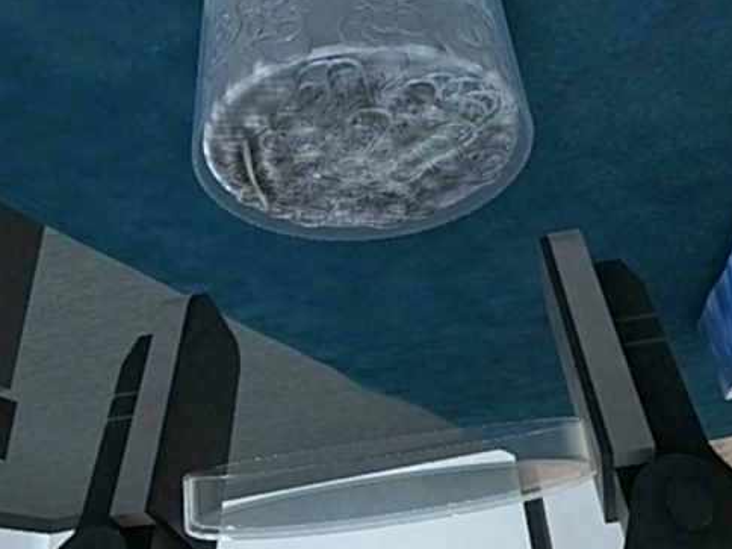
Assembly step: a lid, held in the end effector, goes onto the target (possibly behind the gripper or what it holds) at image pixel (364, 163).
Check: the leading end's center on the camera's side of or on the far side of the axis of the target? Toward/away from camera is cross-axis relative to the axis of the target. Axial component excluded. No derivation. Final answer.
far side
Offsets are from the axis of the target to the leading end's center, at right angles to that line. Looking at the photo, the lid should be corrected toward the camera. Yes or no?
Yes
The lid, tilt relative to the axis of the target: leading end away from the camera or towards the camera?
towards
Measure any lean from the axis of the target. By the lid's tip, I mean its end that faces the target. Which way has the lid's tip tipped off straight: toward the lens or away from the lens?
Toward the lens, by 15.1°.
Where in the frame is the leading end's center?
[385, 445]
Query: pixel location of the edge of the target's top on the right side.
[534, 149]
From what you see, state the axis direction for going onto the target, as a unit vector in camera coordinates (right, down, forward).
[-0.07, -0.80, 0.60]
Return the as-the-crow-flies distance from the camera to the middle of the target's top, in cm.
12.7 cm
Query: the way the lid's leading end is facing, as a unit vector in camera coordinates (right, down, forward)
[-0.13, -0.92, 0.37]
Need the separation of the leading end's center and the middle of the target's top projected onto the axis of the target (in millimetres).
42 mm
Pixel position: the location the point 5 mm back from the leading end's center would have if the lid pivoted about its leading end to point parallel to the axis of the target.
[388, 481]
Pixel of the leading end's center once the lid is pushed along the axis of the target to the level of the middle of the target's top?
[365, 203]
